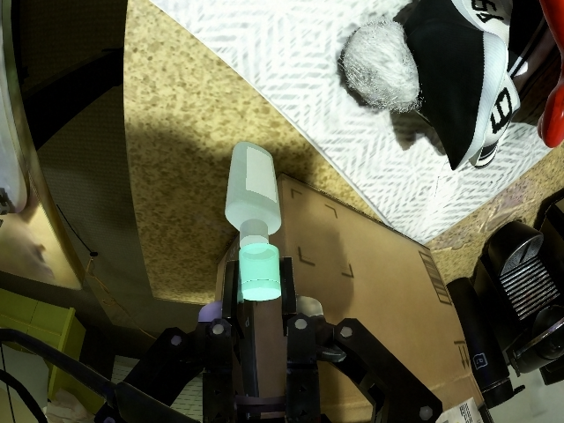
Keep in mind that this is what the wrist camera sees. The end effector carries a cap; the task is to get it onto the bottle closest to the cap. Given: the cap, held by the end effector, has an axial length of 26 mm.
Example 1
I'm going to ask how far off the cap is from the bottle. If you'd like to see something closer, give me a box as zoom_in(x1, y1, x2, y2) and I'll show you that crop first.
zoom_in(190, 200, 310, 320)
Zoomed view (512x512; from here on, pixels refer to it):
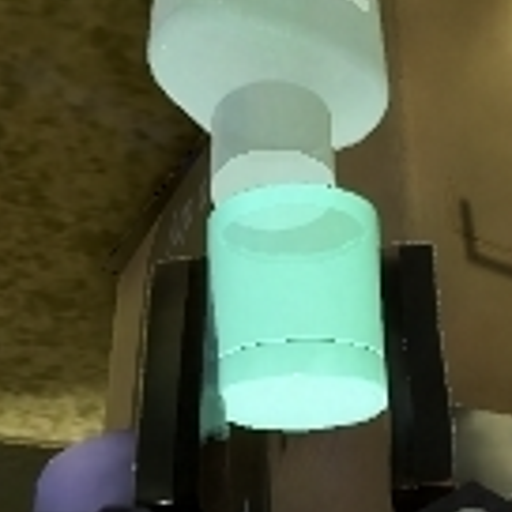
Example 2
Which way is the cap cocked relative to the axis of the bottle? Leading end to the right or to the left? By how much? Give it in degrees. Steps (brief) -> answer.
Leading end at (292, 221)
20 mm back along its center line: (299, 364)
If it were straight, that would be at (298, 349)
The difference has a component of 0.7 px to the right
At about 8.13 px/mm, that's 0.7 / 8.13 = 0.1 mm
Its back end leans asin(0.1 / 20) = 0° that way
So: 0°
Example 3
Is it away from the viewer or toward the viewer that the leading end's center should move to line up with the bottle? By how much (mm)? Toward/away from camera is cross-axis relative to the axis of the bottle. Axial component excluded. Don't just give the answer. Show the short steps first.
Leading end at (292, 221), bottle at (273, 191)
Gap along the axis ≈ 8.4 mm
Pushed straight on, it lands at (291, 174)
Its miss has a component of 16.6 px toward the viewer
Scale that way ≈ 4.72 px/mm
Offset = 16.6 / 4.72 = 3.5 mm
So: 3.5 mm away
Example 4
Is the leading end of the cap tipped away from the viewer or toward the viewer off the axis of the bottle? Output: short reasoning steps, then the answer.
If it were straight, the cap would be seen about 51° from end-on
It's seen about 64° from end-on
Its back end leans 64 - 51 = 13° away from the viewer, so its leading end points toward the viewer
So: Toward
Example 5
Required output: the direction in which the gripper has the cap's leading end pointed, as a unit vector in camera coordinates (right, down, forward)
[-0.08, -0.82, 0.57]
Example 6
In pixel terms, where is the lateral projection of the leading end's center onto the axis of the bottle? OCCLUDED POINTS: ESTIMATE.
(274, 238)
